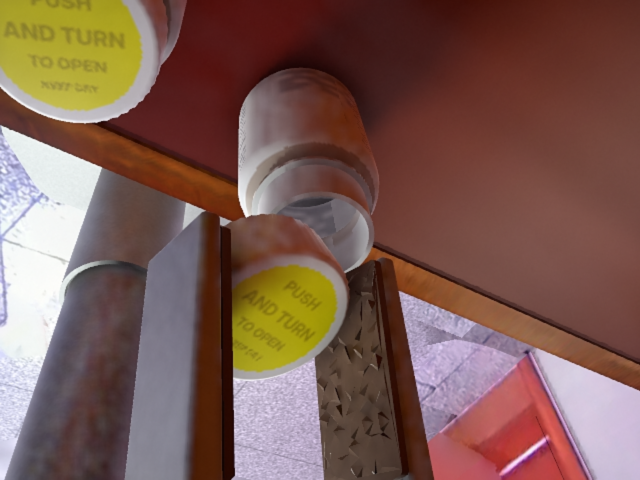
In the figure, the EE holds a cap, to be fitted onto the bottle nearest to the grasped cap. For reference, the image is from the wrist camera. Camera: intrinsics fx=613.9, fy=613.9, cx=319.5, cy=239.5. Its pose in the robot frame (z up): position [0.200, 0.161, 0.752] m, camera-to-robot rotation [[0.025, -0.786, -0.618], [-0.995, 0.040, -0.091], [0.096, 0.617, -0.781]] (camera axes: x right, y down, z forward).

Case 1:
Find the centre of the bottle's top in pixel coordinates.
(316, 240)
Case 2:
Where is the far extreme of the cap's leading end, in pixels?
(263, 337)
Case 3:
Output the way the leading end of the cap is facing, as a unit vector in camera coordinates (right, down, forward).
[-0.38, -0.53, 0.75]
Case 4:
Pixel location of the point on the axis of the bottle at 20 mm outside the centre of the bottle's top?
(324, 291)
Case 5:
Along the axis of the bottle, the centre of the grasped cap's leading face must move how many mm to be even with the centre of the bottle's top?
18.0 mm
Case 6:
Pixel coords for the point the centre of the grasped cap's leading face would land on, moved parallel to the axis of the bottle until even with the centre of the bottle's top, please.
(254, 235)
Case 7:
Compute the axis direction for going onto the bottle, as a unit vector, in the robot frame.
[0.00, 0.00, -1.00]
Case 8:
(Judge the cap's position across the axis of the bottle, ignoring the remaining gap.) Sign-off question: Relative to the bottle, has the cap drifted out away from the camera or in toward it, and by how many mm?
In toward the camera, 3.4 mm
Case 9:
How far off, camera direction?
3.4 mm too close to the camera.
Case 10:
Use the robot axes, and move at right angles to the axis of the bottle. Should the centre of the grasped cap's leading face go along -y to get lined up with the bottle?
yes
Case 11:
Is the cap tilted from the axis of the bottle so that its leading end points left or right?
left
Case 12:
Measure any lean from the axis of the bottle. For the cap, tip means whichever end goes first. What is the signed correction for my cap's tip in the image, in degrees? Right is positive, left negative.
17°
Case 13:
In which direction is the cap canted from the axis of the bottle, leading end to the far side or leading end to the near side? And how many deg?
2° to the far side
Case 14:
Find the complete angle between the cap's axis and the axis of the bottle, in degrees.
17
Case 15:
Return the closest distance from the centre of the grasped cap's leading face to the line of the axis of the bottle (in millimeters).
16.8
